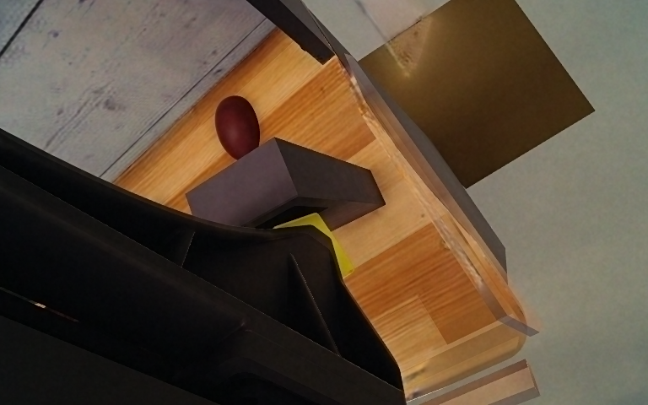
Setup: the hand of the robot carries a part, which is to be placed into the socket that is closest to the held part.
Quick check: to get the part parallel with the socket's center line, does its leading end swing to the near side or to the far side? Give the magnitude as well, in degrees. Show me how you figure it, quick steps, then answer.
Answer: If it were straight, the part would be seen about 80° from end-on
It's seen about 77° from end-on
Its rear end leans 80 - 77 = 3° to the near side, so its leading end points to the far side
Answer: 3° to the near side

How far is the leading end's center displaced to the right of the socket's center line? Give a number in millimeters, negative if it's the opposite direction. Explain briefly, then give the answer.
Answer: Leading end at [276, 235], socket at [283, 222]
Gap along the axis ≈ 4.2 mm
Pushed straight in, it lands at [272, 226]
Its miss has a component of 11.7 px left
Scale that way ≈ 2.41 px/mm
Offset = 11.7 / 2.41 = 4.9 mm
Answer: -4.9

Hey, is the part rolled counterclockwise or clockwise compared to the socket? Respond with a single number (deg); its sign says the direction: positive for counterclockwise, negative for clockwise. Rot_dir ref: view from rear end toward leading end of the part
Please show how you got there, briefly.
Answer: Across its leading end, its midline runs from [257, 253] to [297, 216]
Matched to the socket, that would run from [252, 254] to [301, 215]
So it's rolled about 13° counterclockwise
Answer: +13

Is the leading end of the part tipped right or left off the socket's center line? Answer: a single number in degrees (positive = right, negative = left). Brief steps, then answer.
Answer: Leading end at [276, 235]
10 mm back along its center line: [288, 256]
If it were straight, that would be at [285, 258]
The difference has a component of 4.2 px right
At about 2.46 px/mm, that's 4.2 / 2.46 = 1.7 mm
Its rear end leans asin(1.7 / 10) = 10° that way, so its leading end points left
Answer: -10
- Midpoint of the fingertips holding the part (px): [291, 254]
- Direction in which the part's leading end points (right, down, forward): [-0.54, -0.81, 0.23]
